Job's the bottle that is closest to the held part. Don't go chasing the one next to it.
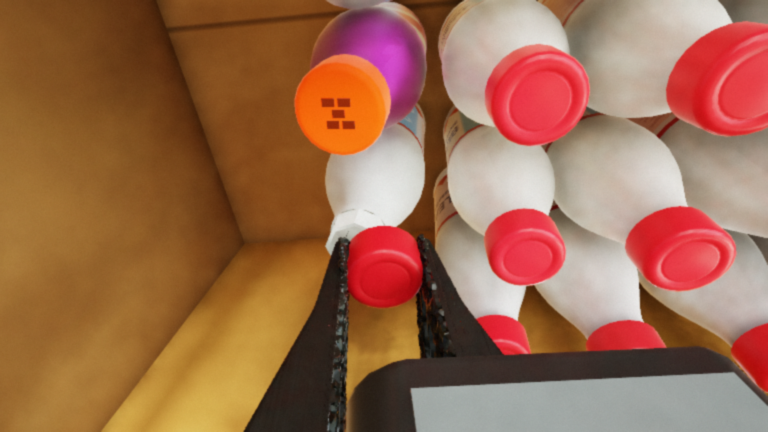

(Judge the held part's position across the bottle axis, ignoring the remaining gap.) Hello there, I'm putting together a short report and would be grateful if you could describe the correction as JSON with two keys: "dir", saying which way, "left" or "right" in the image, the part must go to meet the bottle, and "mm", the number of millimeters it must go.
{"dir": "left", "mm": 11}
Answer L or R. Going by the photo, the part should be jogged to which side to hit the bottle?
L
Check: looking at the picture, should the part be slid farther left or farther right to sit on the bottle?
Farther left
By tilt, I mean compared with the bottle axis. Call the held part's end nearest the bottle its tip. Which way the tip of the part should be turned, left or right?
It should be turned to the right.
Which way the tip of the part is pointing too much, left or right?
It points too much to the left.
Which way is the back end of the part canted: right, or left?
It's canted right.
